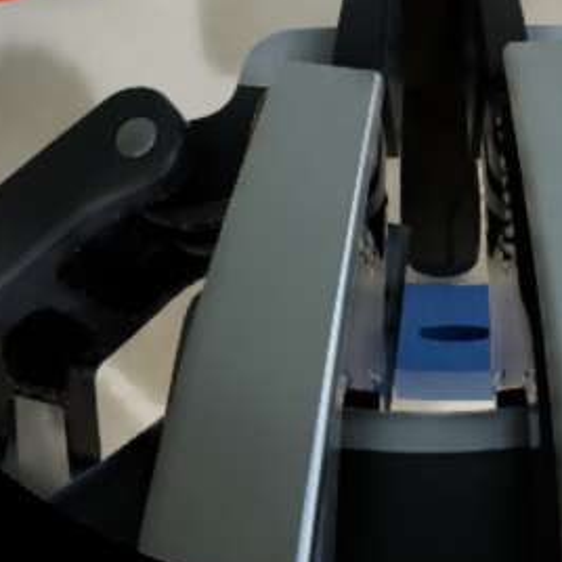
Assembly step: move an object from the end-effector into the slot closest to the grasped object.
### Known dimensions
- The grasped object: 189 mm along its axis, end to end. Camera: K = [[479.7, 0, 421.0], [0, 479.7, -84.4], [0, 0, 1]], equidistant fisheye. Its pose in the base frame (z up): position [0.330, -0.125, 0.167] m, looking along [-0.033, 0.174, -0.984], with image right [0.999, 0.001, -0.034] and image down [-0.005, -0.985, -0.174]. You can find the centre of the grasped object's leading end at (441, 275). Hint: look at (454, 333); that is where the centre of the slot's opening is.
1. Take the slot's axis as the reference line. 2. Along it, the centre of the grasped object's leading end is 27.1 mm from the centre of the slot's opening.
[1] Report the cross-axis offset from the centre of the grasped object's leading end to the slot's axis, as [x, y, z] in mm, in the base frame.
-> [4.4, -3.2, 6.5]

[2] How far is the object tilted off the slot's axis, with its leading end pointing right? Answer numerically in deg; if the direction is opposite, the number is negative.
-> 1

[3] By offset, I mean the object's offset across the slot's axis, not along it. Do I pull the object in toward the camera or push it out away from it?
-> Pull it in toward the camera, 7.0 mm.

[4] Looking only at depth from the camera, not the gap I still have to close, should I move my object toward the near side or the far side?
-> Toward the near side.

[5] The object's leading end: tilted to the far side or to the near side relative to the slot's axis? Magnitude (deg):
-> far side, 1°

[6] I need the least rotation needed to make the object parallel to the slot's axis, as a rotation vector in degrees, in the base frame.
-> [-1, 0, -1]

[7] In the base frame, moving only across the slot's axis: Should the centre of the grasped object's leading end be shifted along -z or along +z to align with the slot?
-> +z

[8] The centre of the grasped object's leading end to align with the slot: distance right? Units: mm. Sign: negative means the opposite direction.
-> 4.8

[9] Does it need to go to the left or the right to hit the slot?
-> right

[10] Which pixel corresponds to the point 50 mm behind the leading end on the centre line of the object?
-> (441, 158)

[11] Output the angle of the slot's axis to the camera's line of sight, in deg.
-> 24°

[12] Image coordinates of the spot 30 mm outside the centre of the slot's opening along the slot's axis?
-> (458, 291)

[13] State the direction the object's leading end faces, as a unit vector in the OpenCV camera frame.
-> [0.03, 0.96, 0.29]

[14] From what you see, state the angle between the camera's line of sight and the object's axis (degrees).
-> 30°

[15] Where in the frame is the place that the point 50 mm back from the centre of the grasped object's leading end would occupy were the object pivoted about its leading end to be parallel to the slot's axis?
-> (444, 156)

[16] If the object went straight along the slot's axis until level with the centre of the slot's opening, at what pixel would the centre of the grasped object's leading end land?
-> (440, 314)
